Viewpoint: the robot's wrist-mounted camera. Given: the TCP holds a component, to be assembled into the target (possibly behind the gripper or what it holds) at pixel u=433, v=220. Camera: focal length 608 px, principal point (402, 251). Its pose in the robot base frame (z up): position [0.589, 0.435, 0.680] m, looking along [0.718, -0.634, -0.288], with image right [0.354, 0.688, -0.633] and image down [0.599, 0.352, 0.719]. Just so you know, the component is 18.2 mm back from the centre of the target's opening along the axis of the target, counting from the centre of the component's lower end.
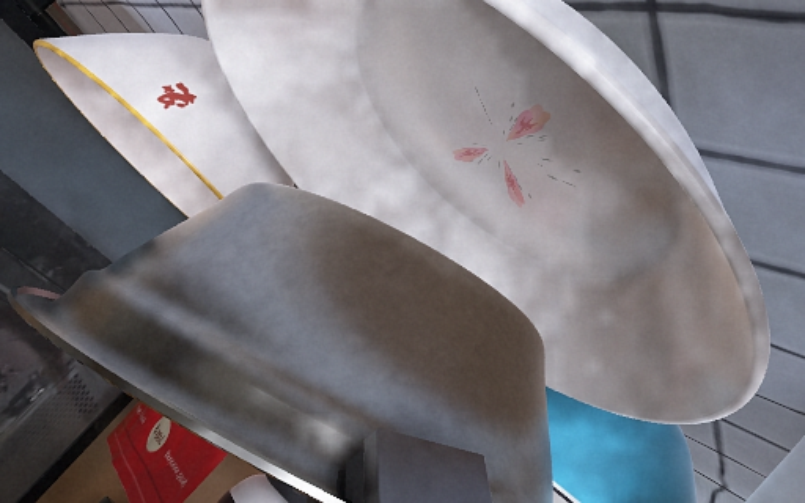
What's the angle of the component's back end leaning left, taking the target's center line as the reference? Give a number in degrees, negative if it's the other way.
-13.0
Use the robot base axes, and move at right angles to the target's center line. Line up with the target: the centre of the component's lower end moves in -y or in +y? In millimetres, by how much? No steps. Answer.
+y, 5.9 mm
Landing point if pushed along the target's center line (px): (427, 228)
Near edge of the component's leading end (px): (422, 238)
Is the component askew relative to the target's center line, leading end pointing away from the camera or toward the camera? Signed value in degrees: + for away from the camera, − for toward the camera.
-3.0
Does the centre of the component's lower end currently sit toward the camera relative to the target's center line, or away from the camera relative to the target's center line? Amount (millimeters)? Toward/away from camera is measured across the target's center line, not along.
Away, 9.2 mm
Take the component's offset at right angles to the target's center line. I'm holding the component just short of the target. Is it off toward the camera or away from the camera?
It's off away from the camera.
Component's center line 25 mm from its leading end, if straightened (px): (338, 330)
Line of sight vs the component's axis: 78.6°
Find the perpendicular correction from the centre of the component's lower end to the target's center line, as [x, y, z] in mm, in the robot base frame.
[-7.0, 5.9, 0.0]
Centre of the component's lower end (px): (391, 270)
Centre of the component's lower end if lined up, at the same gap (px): (396, 264)
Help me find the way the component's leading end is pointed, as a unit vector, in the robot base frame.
[-0.19, -0.14, -0.97]
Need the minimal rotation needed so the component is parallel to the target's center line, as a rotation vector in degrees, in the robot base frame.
[8, -11, 0]
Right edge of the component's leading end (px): (531, 346)
